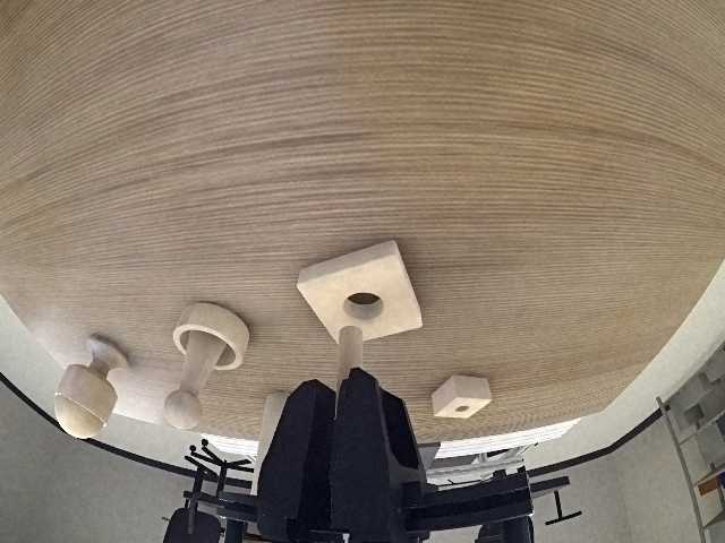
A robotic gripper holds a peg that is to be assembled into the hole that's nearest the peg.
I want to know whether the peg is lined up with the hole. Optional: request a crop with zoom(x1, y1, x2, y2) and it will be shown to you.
zoom(270, 260, 410, 400)
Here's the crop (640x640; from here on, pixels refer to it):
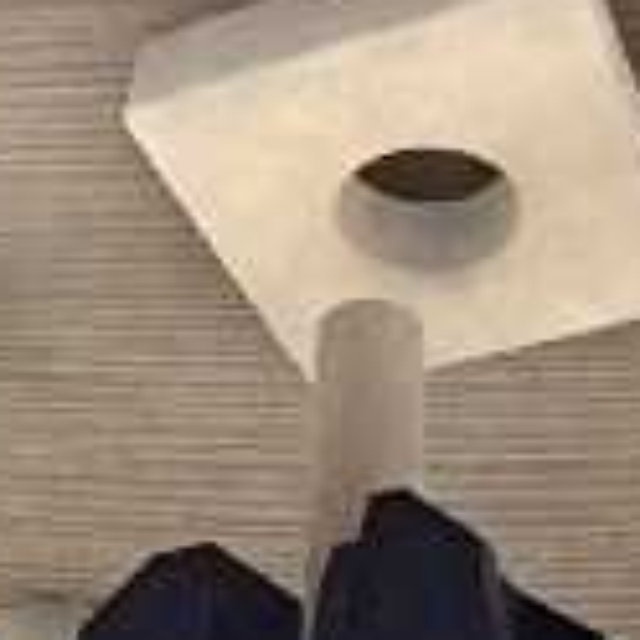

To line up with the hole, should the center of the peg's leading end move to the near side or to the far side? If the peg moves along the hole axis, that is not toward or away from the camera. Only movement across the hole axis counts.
Far side

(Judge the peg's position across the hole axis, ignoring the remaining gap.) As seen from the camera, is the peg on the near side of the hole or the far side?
near

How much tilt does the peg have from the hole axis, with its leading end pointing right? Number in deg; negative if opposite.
-1

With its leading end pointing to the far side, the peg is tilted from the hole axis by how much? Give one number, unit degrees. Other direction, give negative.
-4

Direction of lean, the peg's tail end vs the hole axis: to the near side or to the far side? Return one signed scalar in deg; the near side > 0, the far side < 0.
-4

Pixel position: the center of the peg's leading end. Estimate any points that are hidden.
[370, 325]

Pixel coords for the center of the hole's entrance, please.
[428, 217]

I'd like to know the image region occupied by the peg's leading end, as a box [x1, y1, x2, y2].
[317, 294, 423, 354]

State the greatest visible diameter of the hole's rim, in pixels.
186 px

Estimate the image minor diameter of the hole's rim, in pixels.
126 px

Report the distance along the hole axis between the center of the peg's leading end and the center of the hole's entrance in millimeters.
17.0 mm

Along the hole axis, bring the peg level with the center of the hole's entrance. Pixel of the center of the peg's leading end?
[376, 180]
